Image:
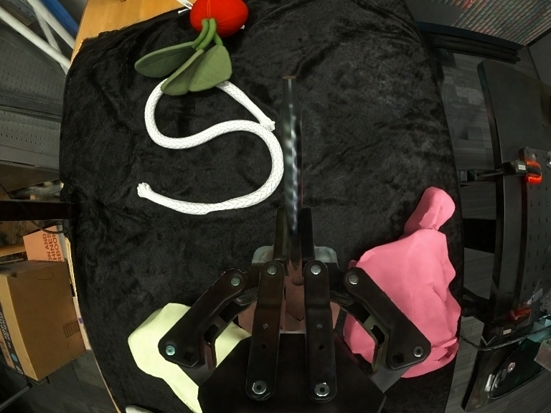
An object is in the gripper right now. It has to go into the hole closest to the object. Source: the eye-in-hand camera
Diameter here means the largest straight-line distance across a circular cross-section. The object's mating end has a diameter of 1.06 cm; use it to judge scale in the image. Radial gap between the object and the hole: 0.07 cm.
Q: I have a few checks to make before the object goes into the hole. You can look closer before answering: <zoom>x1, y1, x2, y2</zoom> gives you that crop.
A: <zoom>250, 210, 350, 310</zoom>
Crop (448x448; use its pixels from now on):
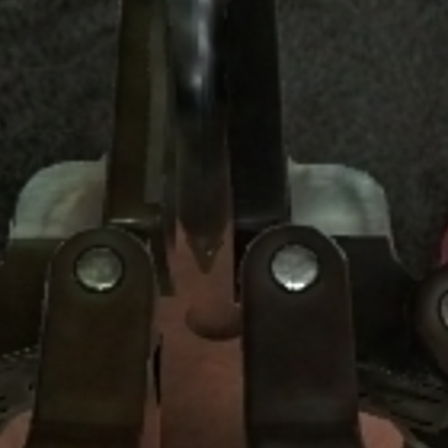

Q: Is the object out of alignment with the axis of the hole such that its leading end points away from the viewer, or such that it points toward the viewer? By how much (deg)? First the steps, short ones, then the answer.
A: If it were straight, the object would be seen about 54° from end-on
It's seen about 33° from end-on
Its back end leans 54 - 33 = 21° toward the viewer, so its leading end points away from the viewer
=> away, 21°

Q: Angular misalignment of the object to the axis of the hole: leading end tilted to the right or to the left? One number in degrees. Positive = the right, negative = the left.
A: 4

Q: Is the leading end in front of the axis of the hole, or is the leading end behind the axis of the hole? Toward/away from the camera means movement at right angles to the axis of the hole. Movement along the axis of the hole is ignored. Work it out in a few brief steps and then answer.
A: Leading end at (205, 268), hole at (217, 320)
Gap along the axis ≈ 14.5 mm
Pushed straight in, it lands at (198, 332)
Its miss has a component of 13.7 px toward the viewer
Scale that way ≈ 3.39 px/mm
Offset = 13.7 / 3.39 = 4.0 mm
=> in front
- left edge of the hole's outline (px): (184, 317)
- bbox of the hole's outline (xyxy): [184, 300, 249, 341]
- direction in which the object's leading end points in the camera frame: [0.07, 0.73, 0.68]
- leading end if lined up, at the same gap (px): (224, 257)
